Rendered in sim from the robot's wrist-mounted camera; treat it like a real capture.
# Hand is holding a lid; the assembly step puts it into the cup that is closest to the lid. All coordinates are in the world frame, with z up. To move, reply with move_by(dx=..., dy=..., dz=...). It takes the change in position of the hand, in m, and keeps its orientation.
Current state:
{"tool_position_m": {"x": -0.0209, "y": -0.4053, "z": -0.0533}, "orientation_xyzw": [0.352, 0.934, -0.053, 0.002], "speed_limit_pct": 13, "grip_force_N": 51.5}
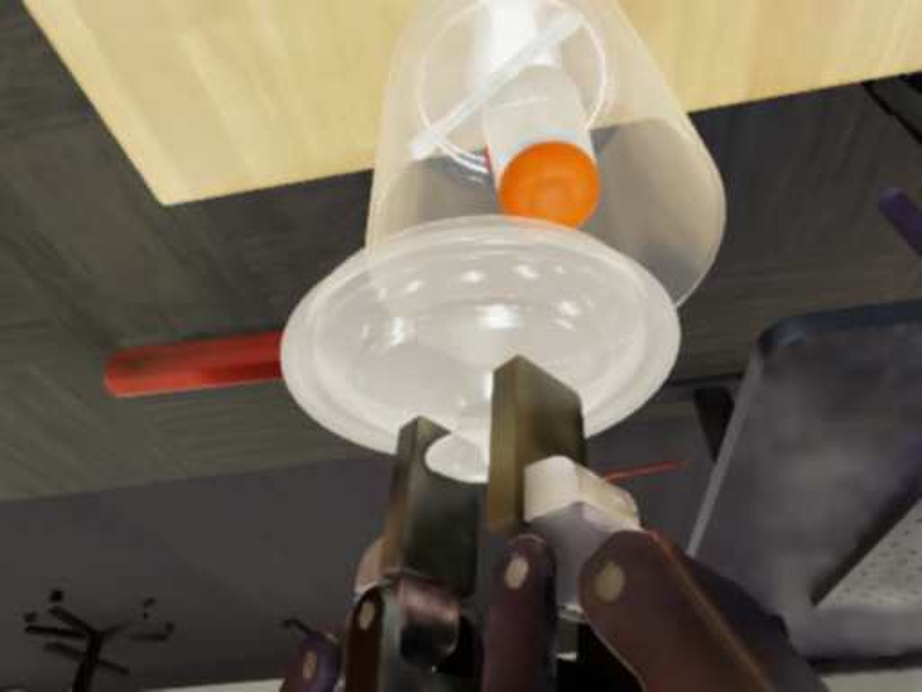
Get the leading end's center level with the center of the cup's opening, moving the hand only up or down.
move_by(dx=0.0000, dy=0.0000, dz=-0.0158)
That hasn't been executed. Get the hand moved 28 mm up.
move_by(dx=0.0000, dy=0.0000, dz=0.0280)
